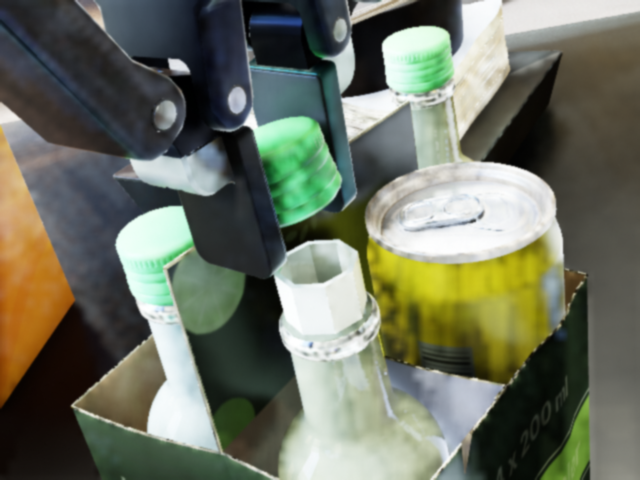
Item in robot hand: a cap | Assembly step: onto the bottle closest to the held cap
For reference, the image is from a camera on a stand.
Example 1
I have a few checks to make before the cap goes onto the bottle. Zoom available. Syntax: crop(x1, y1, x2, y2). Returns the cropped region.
crop(130, 90, 400, 360)
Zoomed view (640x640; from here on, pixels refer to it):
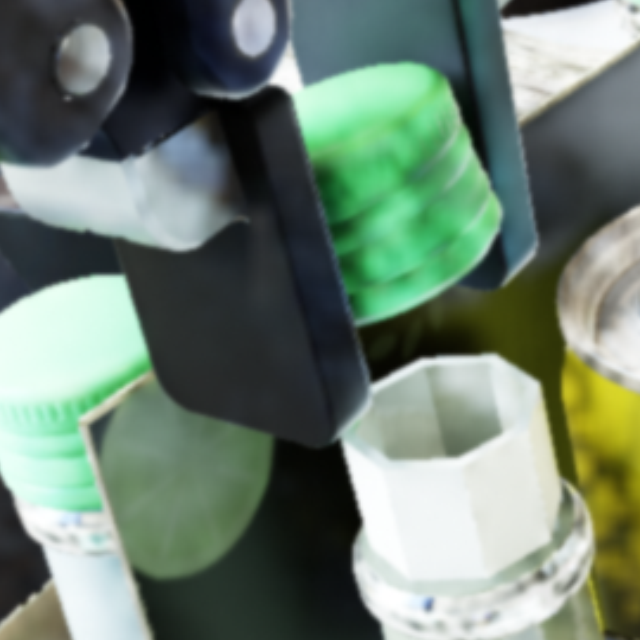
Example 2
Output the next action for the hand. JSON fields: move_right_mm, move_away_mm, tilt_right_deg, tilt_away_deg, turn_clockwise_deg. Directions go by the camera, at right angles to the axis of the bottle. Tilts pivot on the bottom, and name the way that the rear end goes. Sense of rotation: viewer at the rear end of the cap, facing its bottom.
{"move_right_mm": 2.0, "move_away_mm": -5.8, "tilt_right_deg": 9, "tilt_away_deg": -8, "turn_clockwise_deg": 0}
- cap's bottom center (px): (385, 271)
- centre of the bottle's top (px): (439, 409)
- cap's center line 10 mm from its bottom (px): (347, 182)
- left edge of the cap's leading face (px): (266, 318)
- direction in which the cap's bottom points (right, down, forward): [0.35, 0.84, 0.41]
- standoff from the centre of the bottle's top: 14 mm
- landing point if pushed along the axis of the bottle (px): (412, 384)
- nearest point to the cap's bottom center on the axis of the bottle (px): (412, 295)
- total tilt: 12 deg
